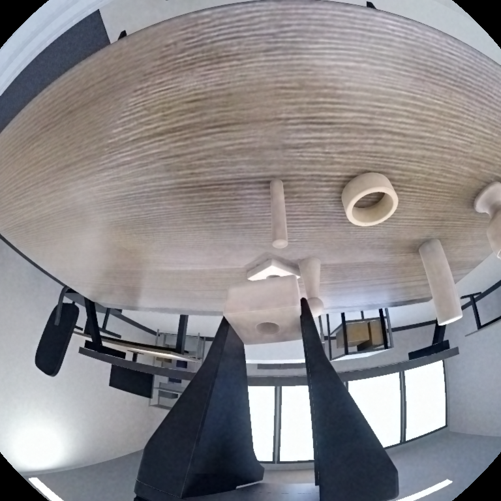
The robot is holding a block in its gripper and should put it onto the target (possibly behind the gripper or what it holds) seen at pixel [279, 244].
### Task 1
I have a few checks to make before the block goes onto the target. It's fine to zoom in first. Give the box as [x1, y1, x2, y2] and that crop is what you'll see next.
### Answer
[190, 210, 340, 360]
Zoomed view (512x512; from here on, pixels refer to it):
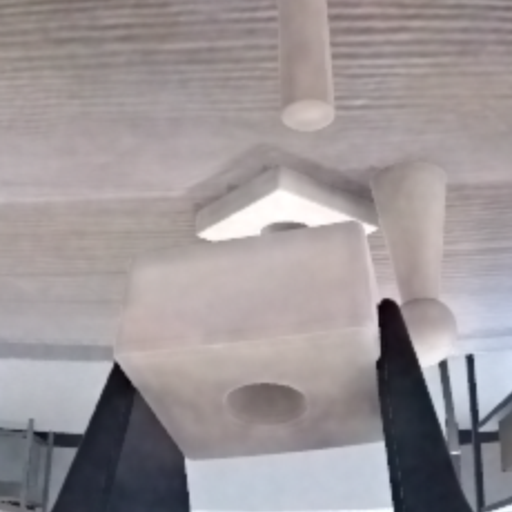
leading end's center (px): x=268, y=305
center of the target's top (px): x=307, y=117
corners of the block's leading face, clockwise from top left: x=125, y=252, x=362, y=214, x=390, y=347, x=194, y=372
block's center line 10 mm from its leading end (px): x=266, y=367
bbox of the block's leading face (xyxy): [125, 214, 390, 372]
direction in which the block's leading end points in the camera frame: [0.07, -0.64, 0.76]
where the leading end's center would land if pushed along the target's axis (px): x=266, y=108
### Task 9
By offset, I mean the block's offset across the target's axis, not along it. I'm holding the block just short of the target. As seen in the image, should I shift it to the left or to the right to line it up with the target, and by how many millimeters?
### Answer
To the right, 6 mm
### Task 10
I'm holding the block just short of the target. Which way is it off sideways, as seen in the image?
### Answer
Left.
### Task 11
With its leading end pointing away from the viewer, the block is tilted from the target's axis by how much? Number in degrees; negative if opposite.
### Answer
17.7
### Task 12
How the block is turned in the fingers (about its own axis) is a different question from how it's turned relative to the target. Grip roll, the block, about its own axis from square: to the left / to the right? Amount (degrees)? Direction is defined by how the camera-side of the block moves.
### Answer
0.4° left
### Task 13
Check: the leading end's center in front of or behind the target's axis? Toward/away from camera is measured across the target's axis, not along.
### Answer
in front
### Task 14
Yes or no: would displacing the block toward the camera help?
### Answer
No
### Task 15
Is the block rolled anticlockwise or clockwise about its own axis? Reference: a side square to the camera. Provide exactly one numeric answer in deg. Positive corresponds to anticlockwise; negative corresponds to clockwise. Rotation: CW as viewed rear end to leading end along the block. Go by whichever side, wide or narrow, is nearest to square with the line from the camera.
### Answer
14.0
